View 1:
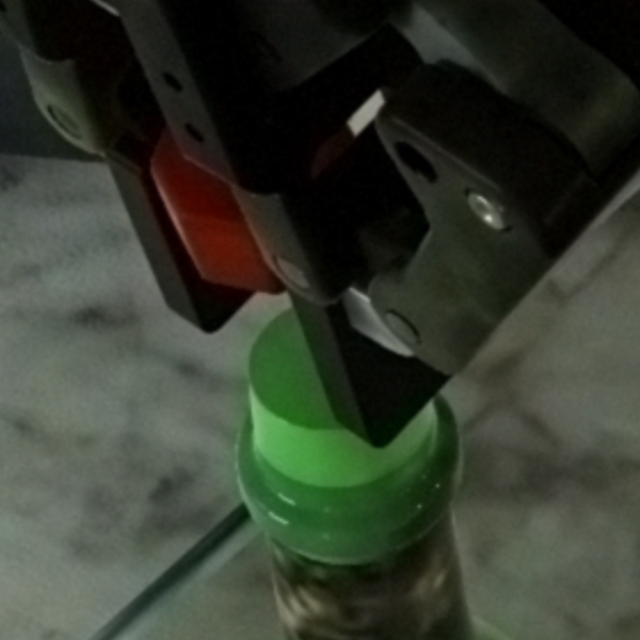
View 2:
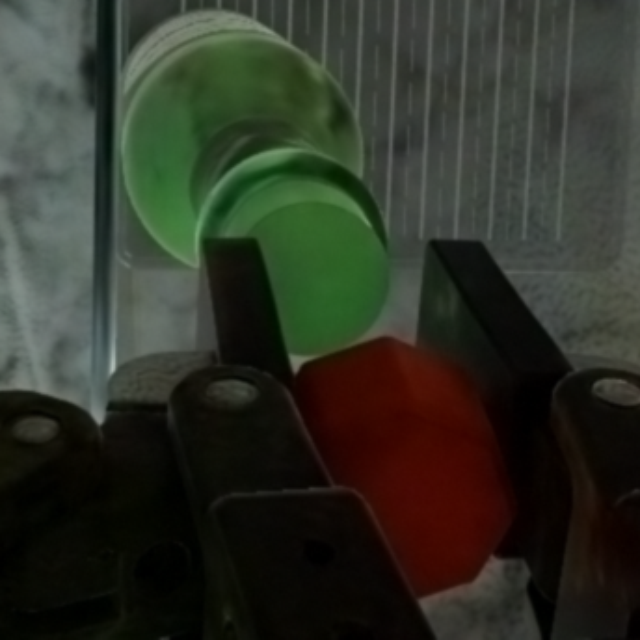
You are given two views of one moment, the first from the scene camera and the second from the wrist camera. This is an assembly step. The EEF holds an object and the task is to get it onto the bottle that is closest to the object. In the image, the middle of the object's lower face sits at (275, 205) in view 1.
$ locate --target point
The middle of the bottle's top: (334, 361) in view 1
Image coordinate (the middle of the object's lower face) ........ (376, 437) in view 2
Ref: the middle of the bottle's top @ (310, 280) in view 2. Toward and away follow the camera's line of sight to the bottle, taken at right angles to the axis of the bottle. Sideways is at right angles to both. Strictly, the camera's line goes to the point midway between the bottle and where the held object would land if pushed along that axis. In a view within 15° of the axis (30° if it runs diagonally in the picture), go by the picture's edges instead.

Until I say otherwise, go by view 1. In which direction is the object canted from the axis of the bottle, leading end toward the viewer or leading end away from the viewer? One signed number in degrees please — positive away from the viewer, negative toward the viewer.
7
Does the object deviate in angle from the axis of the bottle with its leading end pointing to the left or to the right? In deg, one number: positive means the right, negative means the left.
8
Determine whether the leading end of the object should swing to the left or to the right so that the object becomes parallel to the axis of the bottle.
Left
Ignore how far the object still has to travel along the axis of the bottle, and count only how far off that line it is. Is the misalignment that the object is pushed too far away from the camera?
No
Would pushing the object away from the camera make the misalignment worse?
No
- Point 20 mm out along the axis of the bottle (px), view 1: (318, 256)
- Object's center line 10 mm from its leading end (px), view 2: (395, 492)
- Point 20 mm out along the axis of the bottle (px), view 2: (336, 326)
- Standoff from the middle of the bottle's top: 37.0 mm
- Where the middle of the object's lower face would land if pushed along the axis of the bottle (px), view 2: (321, 329)
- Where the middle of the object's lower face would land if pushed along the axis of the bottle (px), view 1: (306, 402)
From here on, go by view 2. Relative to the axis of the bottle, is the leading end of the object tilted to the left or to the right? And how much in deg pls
Right, 5°
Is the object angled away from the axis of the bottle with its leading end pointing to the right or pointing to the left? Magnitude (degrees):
Right, 5°
